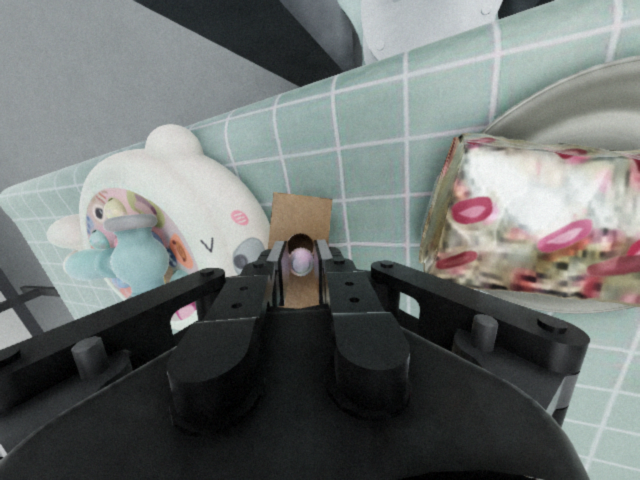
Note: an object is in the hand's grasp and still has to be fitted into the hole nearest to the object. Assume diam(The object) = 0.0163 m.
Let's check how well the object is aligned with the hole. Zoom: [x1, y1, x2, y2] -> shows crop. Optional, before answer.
[240, 200, 350, 310]
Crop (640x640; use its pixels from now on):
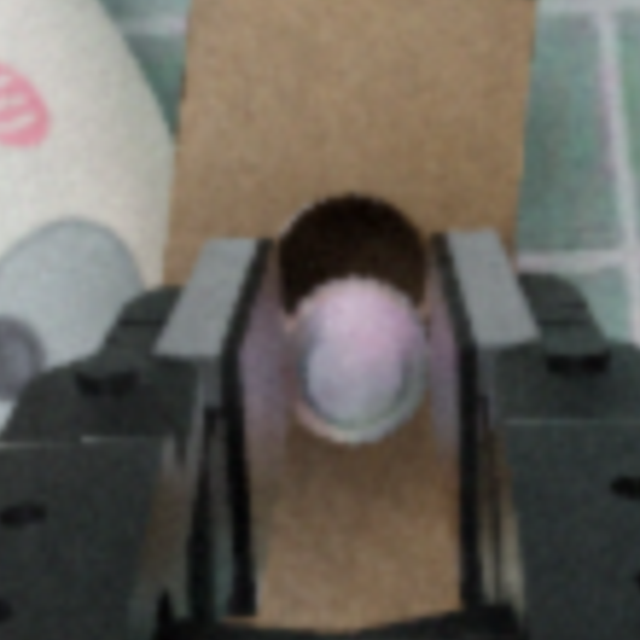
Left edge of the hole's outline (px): (265, 278)
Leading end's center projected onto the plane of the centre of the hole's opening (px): (355, 348)
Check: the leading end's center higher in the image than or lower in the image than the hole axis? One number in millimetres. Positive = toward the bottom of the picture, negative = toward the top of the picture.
7.8
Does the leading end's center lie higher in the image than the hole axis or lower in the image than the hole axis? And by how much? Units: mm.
7.8 mm lower
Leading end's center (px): (355, 349)
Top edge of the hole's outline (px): (351, 193)
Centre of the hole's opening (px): (351, 278)
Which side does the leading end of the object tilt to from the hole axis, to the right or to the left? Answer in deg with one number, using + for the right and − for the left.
0
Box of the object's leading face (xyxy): [281, 275, 429, 422]
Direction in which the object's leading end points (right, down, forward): [-0.08, -0.01, 1.00]
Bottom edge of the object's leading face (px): (355, 422)
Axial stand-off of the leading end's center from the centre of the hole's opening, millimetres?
Unclear from nearly end-on: about 0 to 12 mm. A look from the side would settle it.
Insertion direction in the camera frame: [-0.09, -0.02, 1.00]
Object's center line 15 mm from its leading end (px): (355, 364)
